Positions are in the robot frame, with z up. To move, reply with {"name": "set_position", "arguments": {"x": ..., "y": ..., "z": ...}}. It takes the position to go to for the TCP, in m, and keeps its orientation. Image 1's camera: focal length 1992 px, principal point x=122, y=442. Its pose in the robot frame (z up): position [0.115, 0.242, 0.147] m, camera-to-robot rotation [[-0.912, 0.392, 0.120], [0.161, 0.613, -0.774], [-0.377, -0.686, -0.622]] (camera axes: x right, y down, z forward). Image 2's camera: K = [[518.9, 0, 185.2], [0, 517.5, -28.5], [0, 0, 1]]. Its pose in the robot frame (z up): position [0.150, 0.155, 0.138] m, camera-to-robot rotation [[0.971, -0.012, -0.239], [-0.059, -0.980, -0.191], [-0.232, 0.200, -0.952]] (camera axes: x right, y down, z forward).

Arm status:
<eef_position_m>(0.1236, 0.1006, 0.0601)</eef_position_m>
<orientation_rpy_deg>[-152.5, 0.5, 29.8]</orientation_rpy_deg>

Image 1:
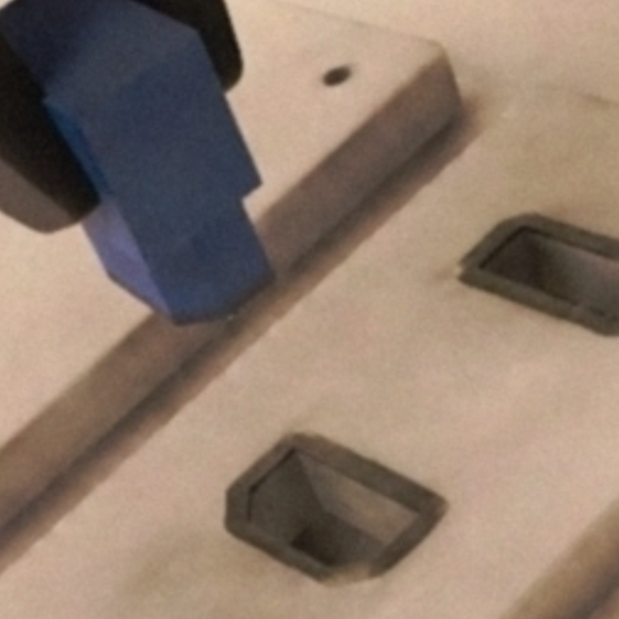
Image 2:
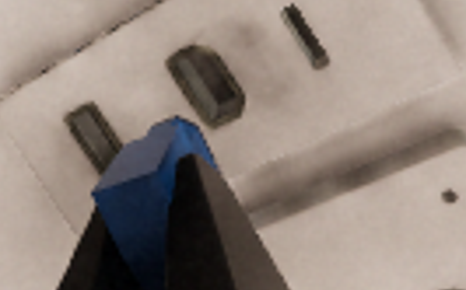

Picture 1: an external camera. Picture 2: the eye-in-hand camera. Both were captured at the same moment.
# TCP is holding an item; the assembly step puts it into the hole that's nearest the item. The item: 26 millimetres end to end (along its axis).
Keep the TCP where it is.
{"name": "set_position", "arguments": {"x": 0.1236, "y": 0.1006, "z": 0.0601}}

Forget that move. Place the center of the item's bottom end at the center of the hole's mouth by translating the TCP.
{"name": "set_position", "arguments": {"x": 0.1213, "y": 0.1020, "z": 0.0288}}

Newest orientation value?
[-152.5, 0.5, 29.8]
